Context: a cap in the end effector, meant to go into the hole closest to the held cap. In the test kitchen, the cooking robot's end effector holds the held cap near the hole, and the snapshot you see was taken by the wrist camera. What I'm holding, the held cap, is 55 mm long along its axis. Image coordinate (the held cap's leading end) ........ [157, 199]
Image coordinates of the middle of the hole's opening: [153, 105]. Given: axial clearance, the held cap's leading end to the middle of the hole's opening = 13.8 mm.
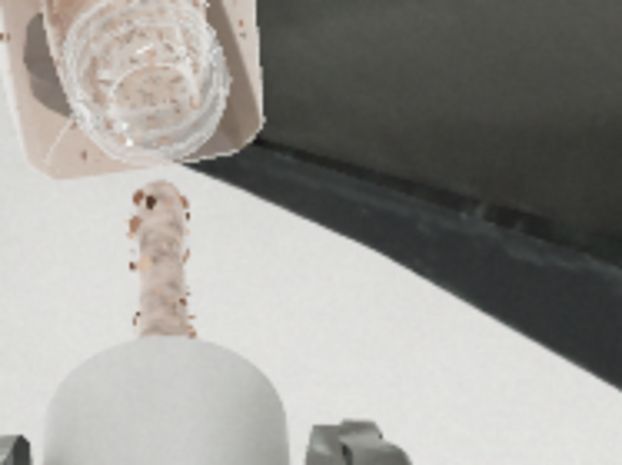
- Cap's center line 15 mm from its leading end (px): [161, 333]
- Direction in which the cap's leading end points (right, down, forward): [-0.05, -0.60, 0.80]
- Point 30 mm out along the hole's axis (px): [215, 337]
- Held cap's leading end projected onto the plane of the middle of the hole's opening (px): [132, 100]
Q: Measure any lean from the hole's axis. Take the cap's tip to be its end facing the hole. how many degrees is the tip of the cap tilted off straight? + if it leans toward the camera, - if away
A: +2°
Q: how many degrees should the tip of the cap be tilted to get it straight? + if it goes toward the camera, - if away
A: -2°
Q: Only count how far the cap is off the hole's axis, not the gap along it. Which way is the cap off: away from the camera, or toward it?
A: toward
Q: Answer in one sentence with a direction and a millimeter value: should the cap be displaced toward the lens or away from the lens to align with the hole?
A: It should be displaced 0.8 mm away from the lens.
